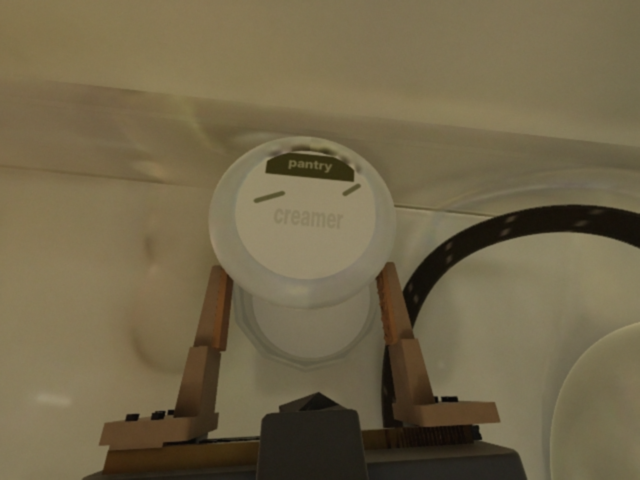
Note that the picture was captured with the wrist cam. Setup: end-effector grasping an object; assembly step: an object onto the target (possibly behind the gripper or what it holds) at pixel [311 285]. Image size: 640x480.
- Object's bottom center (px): [305, 224]
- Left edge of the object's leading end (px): [219, 217]
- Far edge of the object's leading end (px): [311, 151]
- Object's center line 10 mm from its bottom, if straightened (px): [305, 217]
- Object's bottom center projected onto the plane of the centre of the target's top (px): [305, 228]
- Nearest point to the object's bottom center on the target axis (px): [311, 283]
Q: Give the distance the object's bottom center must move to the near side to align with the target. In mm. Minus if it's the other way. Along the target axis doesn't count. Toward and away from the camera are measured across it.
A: 30.6
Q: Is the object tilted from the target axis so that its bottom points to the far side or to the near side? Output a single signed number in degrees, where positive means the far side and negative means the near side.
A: 0.6
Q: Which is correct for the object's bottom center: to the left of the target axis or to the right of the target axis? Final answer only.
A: Left
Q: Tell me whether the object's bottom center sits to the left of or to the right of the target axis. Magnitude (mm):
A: 5.7 mm left
